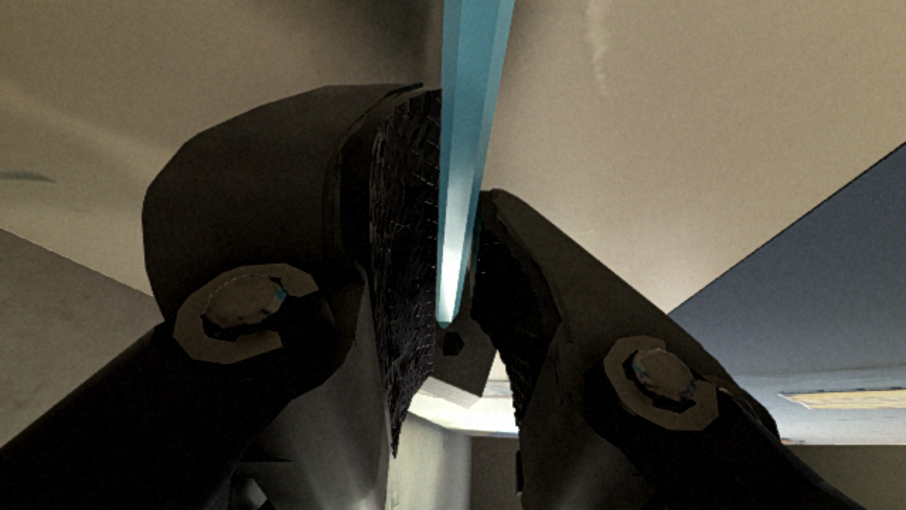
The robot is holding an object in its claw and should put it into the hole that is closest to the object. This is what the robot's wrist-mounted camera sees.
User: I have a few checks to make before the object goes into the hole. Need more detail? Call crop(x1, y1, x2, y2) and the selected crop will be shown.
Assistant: crop(370, 260, 520, 410)
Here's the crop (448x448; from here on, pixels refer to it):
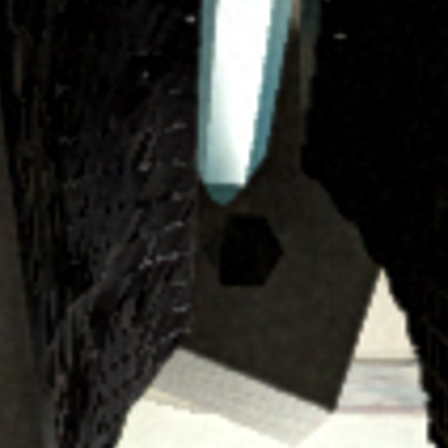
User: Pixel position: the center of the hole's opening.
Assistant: [243, 250]
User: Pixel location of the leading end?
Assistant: [220, 202]
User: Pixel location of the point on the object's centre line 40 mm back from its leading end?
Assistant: [240, 21]
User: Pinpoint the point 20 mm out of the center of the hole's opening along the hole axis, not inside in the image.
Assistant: [252, 203]
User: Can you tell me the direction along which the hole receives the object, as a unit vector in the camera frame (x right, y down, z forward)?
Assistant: [-0.05, 0.44, 0.90]
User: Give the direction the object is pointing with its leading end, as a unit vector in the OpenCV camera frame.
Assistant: [-0.06, 0.53, 0.84]
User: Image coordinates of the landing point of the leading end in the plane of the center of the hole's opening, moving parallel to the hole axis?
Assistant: [220, 208]
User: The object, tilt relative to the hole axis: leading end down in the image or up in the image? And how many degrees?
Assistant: down, 6 degrees
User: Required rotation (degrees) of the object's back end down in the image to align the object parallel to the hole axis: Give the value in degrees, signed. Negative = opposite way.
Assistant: +6
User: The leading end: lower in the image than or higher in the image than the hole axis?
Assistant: higher
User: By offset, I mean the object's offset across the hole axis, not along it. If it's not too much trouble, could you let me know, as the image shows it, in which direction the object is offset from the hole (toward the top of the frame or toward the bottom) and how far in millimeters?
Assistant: Toward the top of the frame, 4.7 mm
